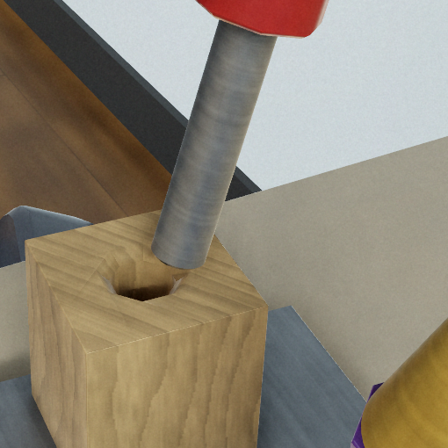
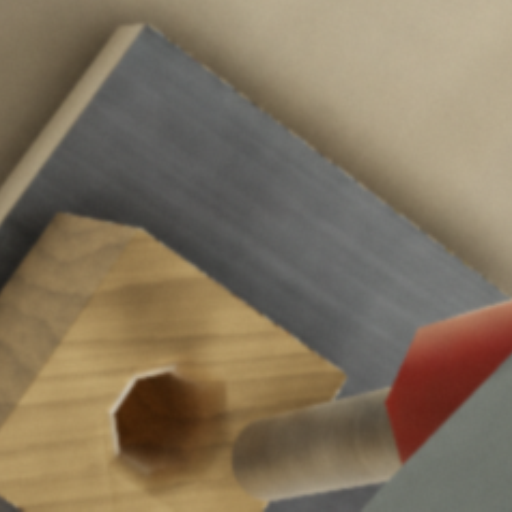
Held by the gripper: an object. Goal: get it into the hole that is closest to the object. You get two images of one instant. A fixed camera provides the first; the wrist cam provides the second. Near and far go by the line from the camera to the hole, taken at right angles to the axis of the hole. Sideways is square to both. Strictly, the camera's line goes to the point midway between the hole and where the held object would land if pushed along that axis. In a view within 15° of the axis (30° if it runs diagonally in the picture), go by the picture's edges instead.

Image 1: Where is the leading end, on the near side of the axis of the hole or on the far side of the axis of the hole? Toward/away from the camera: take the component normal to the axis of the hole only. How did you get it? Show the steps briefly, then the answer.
Image 1: leading end at (177, 256), hole at (142, 271)
Image 2: leading end at (265, 459), hole at (167, 423)
Let g be the gap along the axis, d the offset away from image 1's camera, and s the offset to the right in image 1
s ≈ 5.2 mm
In image 1 it looks 2.3 mm out along the axis: 0.79 g + 0.61 d - 0.01 s = 2.3
In image 2 it looks 10.9 mm out along the axis: 0.34 g - 0.81 d + 0.48 s = 10.9
Solving: g = 8.3 mm, d = -6.9 mm
Answer: Near side
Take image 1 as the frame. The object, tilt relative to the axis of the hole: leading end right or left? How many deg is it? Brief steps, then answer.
Leading end at (177, 256)
30 mm back along its center line: (232, 78)
If it were straight, that would be at (182, 83)
The difference has a component of 50.8 px right
At about 7.14 px/mm, that's 50.8 / 7.14 = 7.1 mm
Its tail end leans asin(7.1 / 30) = 14° that way, so its leading end points left
Answer: 14 degrees left
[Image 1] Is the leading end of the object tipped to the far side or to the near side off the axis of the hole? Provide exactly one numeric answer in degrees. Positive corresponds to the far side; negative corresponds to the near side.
-8
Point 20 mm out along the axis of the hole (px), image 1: (144, 166)
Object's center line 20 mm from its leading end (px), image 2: (360, 439)
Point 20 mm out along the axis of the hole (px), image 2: (229, 452)
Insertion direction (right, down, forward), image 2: [-0.49, 0.09, 0.87]
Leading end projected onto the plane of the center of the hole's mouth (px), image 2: (239, 447)
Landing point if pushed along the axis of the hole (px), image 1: (175, 299)
